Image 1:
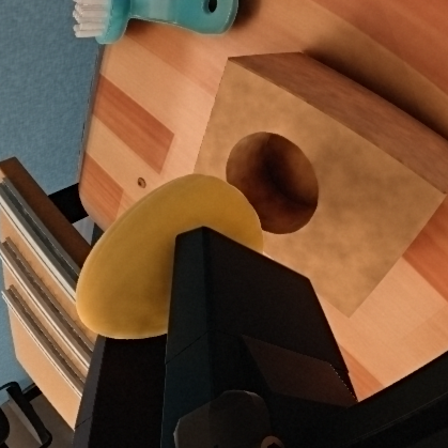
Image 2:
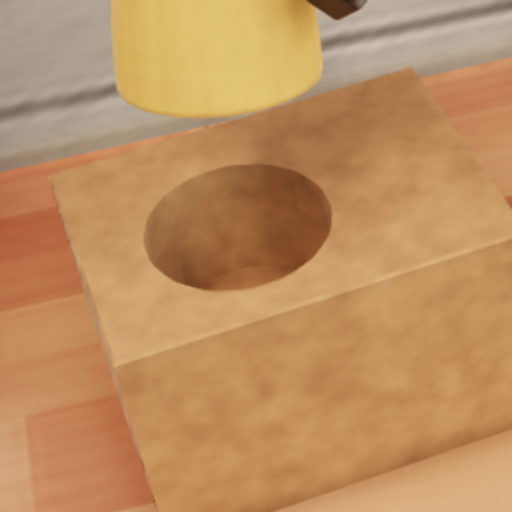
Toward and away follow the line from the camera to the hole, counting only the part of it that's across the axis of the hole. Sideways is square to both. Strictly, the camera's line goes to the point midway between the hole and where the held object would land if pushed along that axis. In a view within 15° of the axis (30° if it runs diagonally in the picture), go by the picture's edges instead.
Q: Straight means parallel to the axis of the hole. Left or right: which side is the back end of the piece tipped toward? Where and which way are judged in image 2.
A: Right
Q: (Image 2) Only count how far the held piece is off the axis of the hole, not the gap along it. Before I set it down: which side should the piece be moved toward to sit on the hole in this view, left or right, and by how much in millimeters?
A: Left, 2 millimeters
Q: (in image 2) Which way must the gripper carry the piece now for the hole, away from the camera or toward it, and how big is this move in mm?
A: Away from the camera, 3 mm.
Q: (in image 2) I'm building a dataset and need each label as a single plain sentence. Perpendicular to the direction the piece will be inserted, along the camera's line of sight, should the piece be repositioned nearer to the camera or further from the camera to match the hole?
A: It should be repositioned further from the camera.
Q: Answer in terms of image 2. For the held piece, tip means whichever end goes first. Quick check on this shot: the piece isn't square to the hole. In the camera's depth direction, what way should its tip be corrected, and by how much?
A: Away from the camera, 13°
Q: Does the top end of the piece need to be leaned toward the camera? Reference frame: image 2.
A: Yes
